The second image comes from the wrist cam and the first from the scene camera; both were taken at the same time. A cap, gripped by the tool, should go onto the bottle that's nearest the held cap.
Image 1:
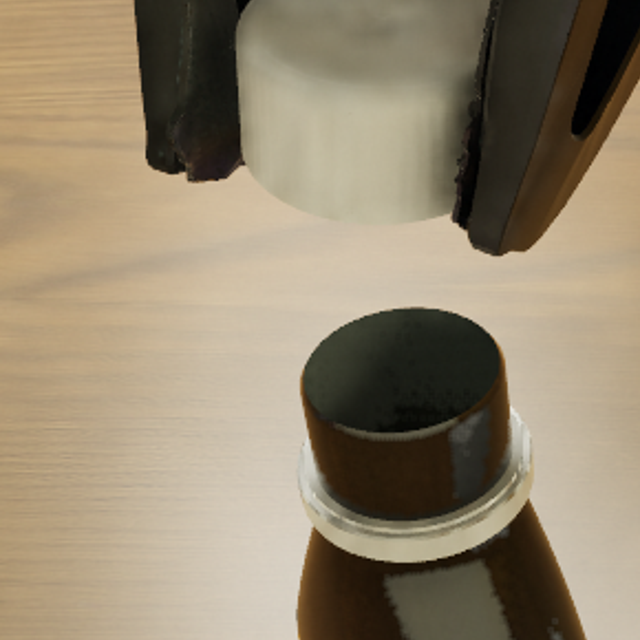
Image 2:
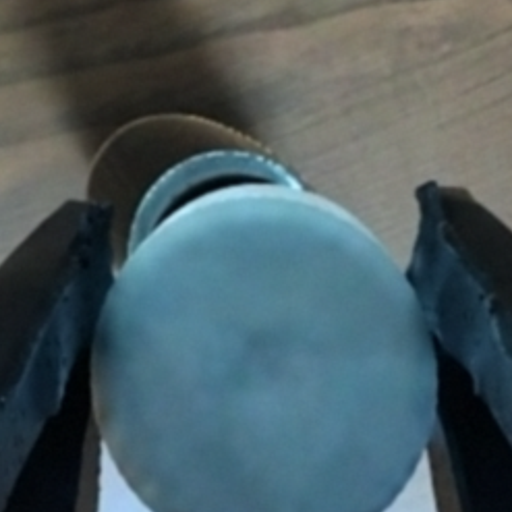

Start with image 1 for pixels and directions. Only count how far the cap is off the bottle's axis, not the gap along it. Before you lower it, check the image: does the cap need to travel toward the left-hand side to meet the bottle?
Yes
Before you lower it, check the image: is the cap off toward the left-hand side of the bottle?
No
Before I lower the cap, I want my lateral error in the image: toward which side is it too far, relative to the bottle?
The right.
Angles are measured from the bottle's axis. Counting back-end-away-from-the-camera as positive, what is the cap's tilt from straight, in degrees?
-4.5 degrees
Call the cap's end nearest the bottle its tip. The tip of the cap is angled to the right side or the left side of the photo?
It is angled to the left side.
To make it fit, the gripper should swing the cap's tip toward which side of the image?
Right
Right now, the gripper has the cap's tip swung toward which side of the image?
Left
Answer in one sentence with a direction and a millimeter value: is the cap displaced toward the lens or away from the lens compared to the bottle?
It is displaced 1.8 mm away from the lens.
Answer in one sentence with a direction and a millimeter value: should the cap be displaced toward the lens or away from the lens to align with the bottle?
It should be displaced 1.8 mm toward the lens.
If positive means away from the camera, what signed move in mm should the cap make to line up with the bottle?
-1.8 mm
